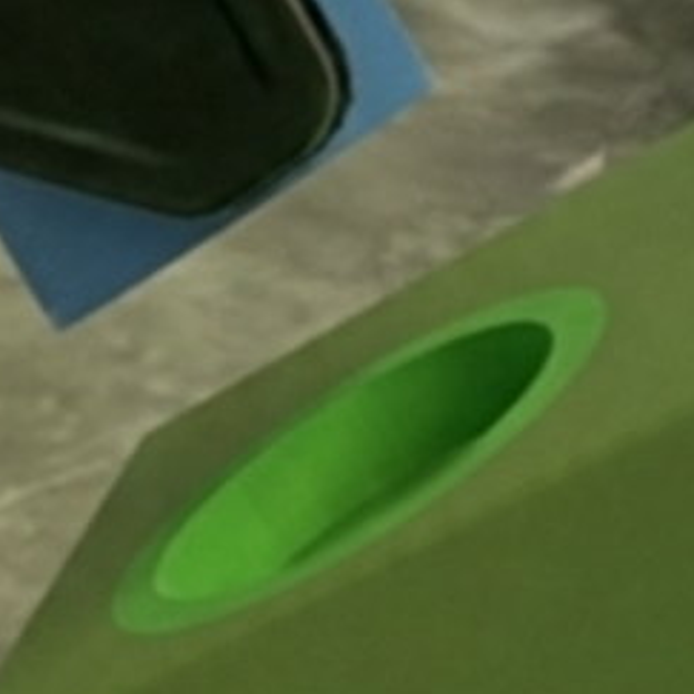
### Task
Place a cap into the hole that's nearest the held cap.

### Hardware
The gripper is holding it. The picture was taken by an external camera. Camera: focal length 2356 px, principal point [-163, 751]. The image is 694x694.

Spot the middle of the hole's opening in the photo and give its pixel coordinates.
[347, 458]
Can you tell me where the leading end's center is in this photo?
[242, 211]
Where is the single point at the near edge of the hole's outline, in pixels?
[381, 513]
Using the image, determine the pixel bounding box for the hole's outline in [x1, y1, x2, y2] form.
[155, 321, 552, 598]
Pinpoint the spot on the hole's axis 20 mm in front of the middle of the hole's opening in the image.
[199, 237]
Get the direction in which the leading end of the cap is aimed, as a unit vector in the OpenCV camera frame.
[0.55, 0.83, 0.12]
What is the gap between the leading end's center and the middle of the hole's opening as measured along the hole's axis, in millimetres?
18.7 mm
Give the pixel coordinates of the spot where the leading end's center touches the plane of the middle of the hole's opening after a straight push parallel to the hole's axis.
[374, 412]
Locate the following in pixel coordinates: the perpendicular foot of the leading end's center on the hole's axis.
[209, 251]
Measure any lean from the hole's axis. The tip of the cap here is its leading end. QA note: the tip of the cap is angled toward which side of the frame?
Left
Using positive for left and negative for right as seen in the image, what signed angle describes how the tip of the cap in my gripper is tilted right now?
2°
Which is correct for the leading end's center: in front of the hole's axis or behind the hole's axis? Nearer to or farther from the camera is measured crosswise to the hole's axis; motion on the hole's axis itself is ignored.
Behind
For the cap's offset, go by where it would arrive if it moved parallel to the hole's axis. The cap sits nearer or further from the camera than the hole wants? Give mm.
Further, 6.8 mm.
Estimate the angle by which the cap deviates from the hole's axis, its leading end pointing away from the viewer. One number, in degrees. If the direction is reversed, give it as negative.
-7
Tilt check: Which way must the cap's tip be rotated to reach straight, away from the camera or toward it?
The tip must be rotated 7° away from the camera.
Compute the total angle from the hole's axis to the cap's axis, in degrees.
8°
